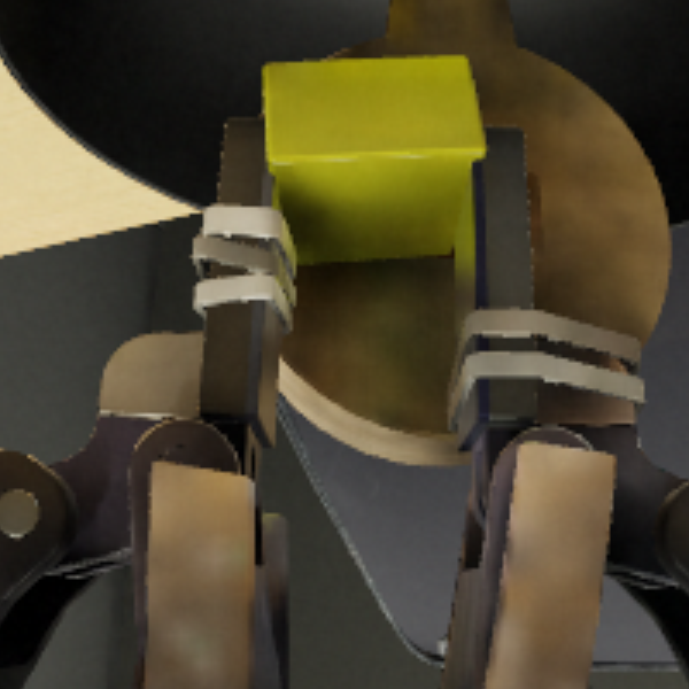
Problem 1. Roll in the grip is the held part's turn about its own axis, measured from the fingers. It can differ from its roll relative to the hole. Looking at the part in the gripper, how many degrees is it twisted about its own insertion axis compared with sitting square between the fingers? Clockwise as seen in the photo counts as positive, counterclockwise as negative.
-7°
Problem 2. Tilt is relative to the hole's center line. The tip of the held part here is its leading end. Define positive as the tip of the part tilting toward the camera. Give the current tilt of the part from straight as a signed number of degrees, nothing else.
2
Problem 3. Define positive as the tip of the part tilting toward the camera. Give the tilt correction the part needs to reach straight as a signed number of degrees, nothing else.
-2
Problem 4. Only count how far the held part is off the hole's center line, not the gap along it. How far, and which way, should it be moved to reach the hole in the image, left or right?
15 mm right
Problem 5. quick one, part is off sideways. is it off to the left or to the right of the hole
to the left
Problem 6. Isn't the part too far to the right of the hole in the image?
No
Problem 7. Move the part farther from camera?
Yes
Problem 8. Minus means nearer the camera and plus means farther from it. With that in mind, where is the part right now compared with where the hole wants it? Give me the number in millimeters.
-6 mm
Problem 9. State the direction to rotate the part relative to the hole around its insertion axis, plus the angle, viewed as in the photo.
clockwise, 7°
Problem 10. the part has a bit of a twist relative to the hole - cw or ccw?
ccw
